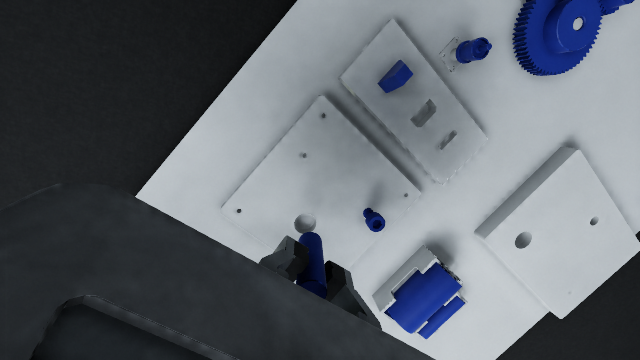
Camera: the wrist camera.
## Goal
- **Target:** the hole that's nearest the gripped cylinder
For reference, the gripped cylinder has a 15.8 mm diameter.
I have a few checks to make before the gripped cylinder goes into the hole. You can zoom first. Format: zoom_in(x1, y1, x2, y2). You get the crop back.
zoom_in(260, 200, 380, 320)
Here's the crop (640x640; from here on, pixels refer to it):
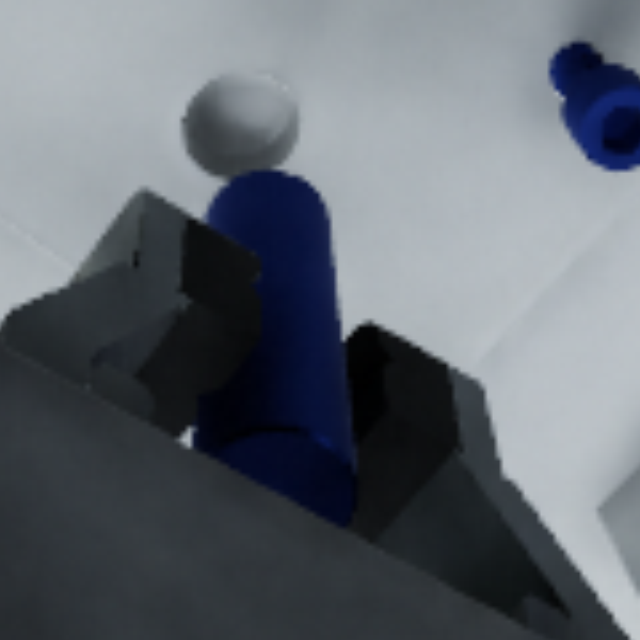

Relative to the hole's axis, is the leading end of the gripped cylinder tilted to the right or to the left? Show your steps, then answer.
Leading end at [267, 224]
30 mm back along its center line: [271, 372]
If it were straight, that would be at [303, 367]
The difference has a component of 33.0 px to the left
At about 9.53 px/mm, that's 33.0 / 9.53 = 3.5 mm
Its back end leans asin(3.5 / 30) = 7° that way, so its leading end points to the right
Final answer: right

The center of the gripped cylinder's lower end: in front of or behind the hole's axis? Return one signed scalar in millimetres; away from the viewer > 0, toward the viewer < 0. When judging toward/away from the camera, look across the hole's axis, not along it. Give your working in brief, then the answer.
Leading end at [267, 224], hole at [241, 127]
Gap along the axis ≈ 25.5 mm
Pushed straight in, it lands at [243, 133]
Its miss has a component of 6.5 px away from the viewer
Scale that way ≈ 6.34 px/mm
Offset = 6.5 / 6.34 = 1.0 mm
Final answer: +1.0

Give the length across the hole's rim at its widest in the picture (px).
118

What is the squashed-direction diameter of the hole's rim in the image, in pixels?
106

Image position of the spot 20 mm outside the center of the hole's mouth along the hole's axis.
[259, 195]

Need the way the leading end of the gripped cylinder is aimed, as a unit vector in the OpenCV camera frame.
[-0.05, -0.30, 0.95]

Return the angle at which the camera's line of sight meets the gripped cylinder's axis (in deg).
31
